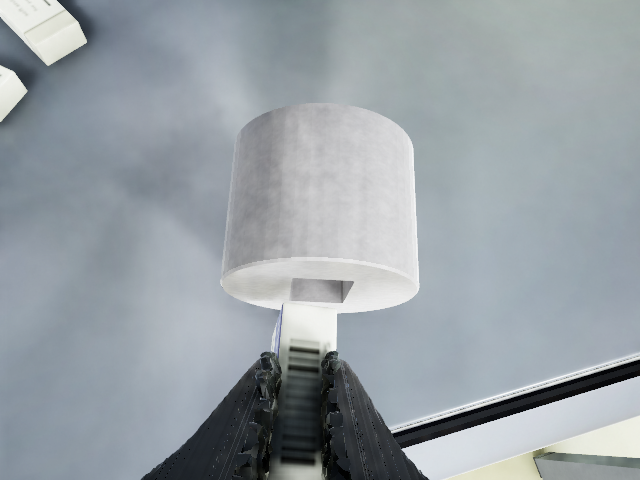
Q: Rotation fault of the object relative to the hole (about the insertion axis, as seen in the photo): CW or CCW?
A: CW
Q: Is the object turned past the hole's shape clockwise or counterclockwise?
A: clockwise
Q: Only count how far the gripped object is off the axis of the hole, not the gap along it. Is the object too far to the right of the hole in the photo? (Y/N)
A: N
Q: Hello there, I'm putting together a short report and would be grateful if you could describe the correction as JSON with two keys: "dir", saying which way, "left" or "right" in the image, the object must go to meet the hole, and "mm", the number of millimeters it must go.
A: {"dir": "right", "mm": 3}
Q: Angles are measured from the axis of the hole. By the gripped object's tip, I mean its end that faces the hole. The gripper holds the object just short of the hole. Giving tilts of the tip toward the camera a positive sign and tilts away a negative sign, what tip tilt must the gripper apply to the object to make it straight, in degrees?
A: +13°
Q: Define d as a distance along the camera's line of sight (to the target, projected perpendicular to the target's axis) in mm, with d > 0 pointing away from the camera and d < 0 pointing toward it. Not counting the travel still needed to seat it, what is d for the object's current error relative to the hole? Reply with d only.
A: -7
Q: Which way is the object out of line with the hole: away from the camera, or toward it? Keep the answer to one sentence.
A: It is out of line toward the camera.
